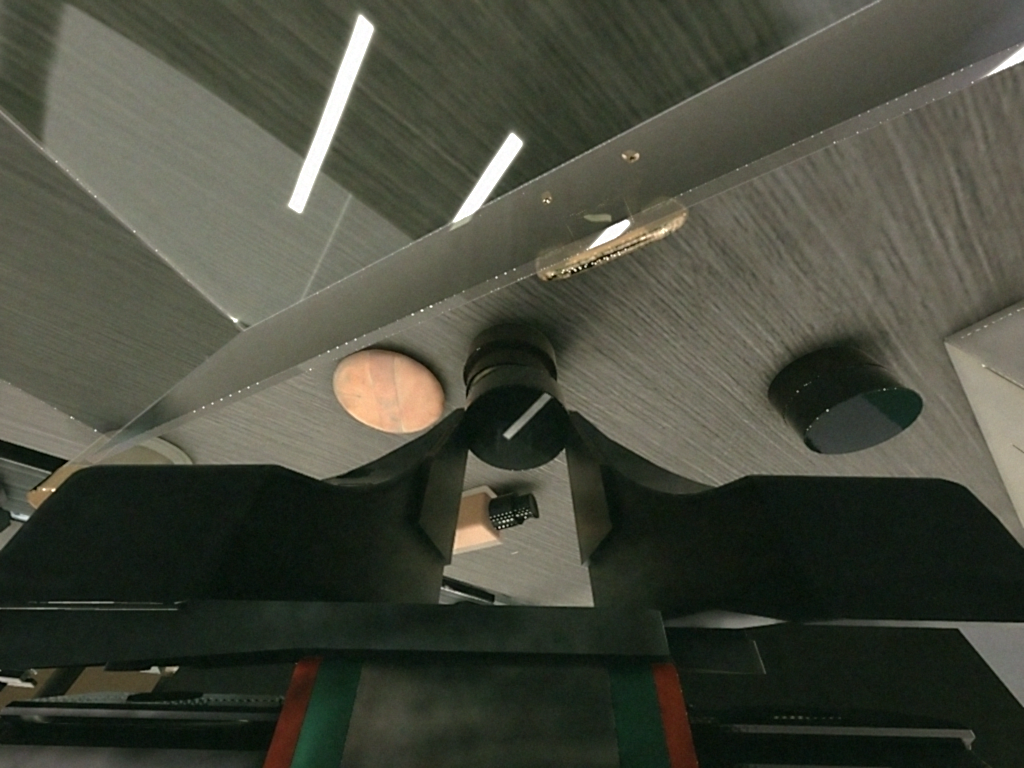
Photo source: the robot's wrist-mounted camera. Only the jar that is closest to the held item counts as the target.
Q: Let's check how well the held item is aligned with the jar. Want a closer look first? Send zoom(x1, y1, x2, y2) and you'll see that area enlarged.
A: zoom(440, 320, 630, 510)
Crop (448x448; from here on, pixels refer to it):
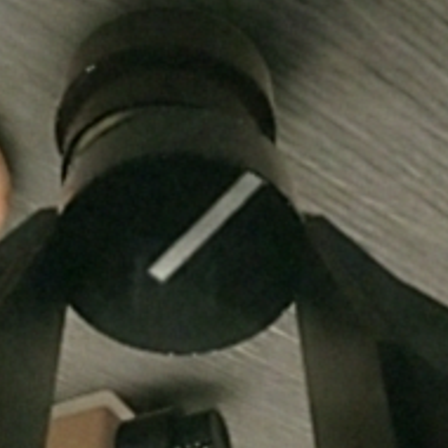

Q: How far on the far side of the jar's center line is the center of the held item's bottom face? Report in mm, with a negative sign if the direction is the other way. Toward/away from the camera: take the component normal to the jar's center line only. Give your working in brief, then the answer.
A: Leading end at (179, 211), jar at (163, 183)
Gap along the axis ≈ 4.6 mm
Pushed straight on, it lands at (180, 194)
Its miss has a component of 10.5 px away from the camera
Scale that way ≈ 3.77 px/mm
Offset = 10.5 / 3.77 = 2.8 mm
Final answer: 2.8

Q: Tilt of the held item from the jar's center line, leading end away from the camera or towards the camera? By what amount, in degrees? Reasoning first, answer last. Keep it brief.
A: If it were straight, the held item would be seen about 45° from end-on
It's seen about 35° from end-on
Its back end leans 45 - 35 = 10° towards the camera, so its leading end points away from the camera
Final answer: Away, 10 degrees

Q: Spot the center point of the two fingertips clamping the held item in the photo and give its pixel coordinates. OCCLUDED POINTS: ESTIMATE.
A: (179, 205)

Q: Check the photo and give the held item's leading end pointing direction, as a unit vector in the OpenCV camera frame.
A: [0.02, -0.52, 0.86]

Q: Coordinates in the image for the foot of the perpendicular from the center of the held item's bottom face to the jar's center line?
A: (162, 199)

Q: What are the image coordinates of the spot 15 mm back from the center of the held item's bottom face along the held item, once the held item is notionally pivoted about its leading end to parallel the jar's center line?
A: (178, 271)
